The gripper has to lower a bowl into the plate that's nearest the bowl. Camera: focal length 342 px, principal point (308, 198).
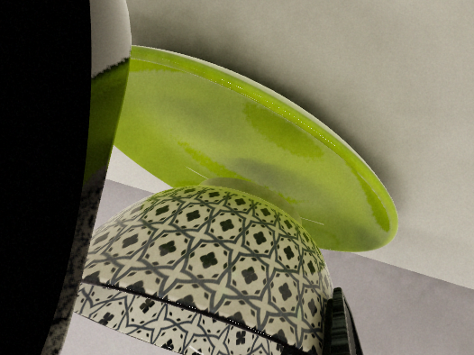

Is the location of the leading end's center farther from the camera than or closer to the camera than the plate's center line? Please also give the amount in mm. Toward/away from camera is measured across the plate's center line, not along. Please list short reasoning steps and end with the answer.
Leading end at (248, 211), plate at (235, 183)
Gap along the axis ≈ 8.0 mm
Pushed straight in, it lands at (255, 197)
Its miss has a component of 3.5 px farther from the camera
Scale that way ≈ 0.61 px/mm
Offset = 3.5 / 0.61 = 5.7 mm
So: farther, 5.7 mm

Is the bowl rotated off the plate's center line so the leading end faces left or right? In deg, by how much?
left, 3°

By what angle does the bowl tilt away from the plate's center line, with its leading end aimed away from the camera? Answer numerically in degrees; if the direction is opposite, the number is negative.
14
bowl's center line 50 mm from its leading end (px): (207, 313)
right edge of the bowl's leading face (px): (298, 233)
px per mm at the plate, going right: 2.2
